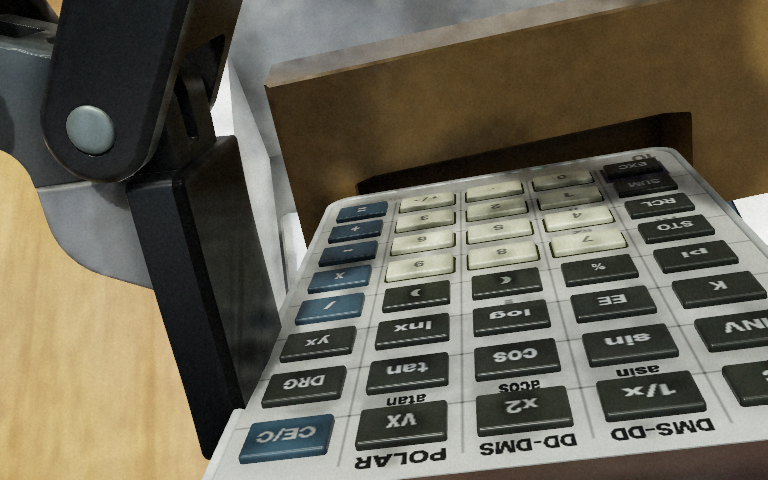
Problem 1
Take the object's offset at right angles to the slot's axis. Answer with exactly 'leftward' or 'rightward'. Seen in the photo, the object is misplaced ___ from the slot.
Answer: leftward
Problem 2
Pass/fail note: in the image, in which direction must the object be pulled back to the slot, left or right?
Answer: Right
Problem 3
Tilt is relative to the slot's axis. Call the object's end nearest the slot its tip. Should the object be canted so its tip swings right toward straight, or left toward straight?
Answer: Left
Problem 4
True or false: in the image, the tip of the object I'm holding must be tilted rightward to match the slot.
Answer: False
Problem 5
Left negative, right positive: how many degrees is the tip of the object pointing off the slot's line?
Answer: 9.0°
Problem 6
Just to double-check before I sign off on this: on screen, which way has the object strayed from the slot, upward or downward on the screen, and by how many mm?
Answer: Downward, 1.1 mm
